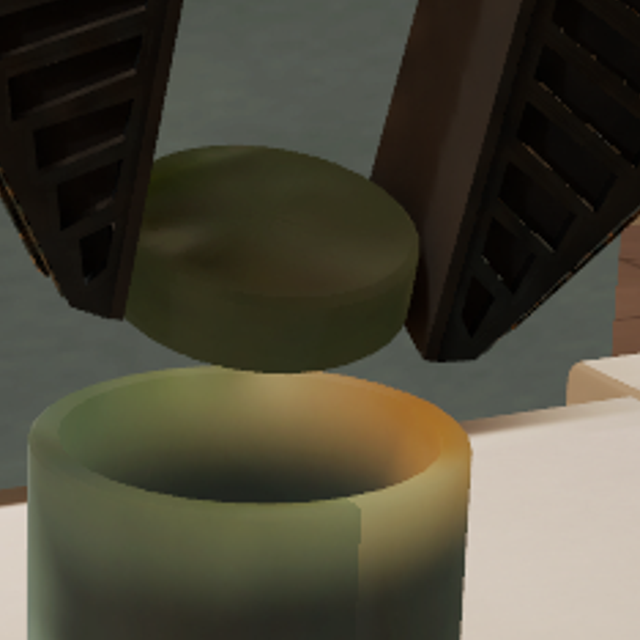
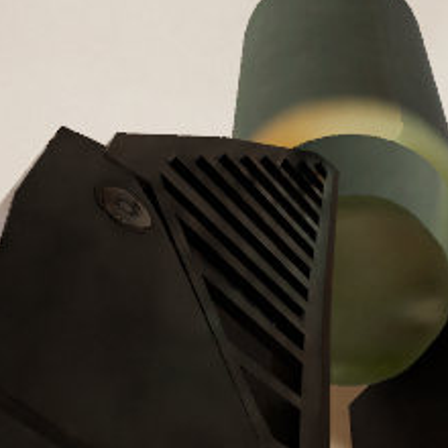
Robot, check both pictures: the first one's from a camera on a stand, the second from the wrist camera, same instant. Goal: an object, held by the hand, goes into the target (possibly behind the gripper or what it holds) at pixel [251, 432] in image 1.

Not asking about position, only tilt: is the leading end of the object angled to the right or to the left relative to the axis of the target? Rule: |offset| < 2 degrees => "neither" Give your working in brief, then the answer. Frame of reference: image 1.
Leading end at (256, 288)
10 mm back along its center line: (271, 185)
If it were straight, that would be at (260, 172)
The difference has a component of 11.3 px to the right
At about 12.1 px/mm, that's 11.3 / 12.1 = 0.9 mm
Its rear end leans asin(0.9 / 10) = 5° that way, so its leading end points to the left
Answer: Left
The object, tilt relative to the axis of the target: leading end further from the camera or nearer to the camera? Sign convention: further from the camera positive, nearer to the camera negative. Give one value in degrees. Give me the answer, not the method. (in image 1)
16
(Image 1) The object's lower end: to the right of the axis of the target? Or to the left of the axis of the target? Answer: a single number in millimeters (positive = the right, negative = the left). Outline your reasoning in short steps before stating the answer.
Leading end at (256, 288), target at (251, 432)
Gap along the axis ≈ 12.8 mm
Pushed straight in, it lands at (251, 431)
Its miss has a component of 0.2 px to the left
Scale that way ≈ 11.64 px/mm
Offset = 0.2 / 11.64 = 0.0 mm
Answer: 0.0
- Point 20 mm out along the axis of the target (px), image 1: (259, 204)
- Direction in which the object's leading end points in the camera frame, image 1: [-0.15, 0.86, 0.49]
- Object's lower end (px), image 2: (351, 281)
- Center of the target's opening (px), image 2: (347, 229)
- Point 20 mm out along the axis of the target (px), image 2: (354, 314)
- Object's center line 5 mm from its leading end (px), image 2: (359, 296)
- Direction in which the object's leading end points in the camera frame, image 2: [-0.23, -0.30, 0.93]
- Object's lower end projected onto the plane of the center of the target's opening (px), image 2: (347, 229)
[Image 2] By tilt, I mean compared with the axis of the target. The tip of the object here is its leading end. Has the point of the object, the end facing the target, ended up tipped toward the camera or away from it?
Away from it
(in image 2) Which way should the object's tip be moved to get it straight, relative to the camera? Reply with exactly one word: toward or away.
toward
